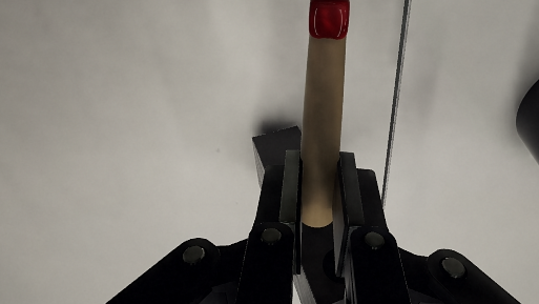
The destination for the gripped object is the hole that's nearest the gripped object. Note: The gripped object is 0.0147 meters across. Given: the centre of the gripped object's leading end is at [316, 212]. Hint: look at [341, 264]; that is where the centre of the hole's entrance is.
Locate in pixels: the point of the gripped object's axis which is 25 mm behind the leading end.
[319, 162]
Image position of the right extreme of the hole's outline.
[360, 265]
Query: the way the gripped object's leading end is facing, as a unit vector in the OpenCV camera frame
[-0.03, 0.88, 0.48]
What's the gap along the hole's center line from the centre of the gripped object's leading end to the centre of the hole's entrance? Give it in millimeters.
26.6 mm
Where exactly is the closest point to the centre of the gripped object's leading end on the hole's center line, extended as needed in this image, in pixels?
[342, 224]
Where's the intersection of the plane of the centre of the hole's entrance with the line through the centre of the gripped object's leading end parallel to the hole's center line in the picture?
[317, 252]
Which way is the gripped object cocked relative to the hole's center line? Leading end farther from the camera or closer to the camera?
closer
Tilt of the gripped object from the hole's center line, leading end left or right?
left
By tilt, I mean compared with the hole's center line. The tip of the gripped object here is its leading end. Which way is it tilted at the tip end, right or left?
left
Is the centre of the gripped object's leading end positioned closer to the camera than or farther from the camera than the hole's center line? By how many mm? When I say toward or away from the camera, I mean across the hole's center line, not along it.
5.2 mm farther
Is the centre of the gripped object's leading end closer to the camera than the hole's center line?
no
